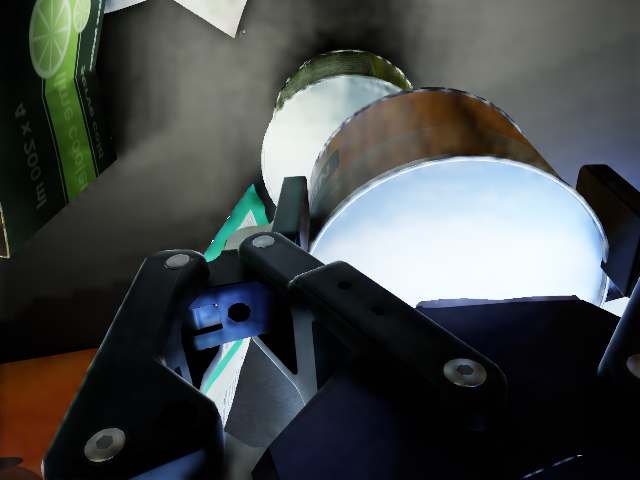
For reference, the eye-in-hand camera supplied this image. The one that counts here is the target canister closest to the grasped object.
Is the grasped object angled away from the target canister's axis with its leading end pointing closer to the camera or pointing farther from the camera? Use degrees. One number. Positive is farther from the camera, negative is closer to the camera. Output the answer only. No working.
-1
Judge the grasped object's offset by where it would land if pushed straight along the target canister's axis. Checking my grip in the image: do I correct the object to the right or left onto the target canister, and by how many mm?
Left, 26.1 mm
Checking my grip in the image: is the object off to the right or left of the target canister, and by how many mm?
Right, 26.1 mm
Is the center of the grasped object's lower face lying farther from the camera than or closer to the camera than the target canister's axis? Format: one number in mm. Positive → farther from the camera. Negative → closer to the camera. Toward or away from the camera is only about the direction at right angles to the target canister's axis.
-2.6
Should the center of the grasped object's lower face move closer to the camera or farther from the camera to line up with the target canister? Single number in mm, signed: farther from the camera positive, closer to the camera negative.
2.6
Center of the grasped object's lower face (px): (420, 199)
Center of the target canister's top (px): (349, 165)
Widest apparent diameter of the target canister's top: 180 px
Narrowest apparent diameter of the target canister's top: 166 px
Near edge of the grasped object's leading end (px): (401, 90)
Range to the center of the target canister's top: 25.6 cm
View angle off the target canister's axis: 22°
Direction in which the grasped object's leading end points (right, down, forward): [0.02, -0.52, 0.86]
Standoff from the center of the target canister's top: 55.9 mm
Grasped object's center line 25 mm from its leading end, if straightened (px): (431, 231)
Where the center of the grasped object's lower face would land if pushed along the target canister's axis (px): (402, 148)
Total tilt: 1°
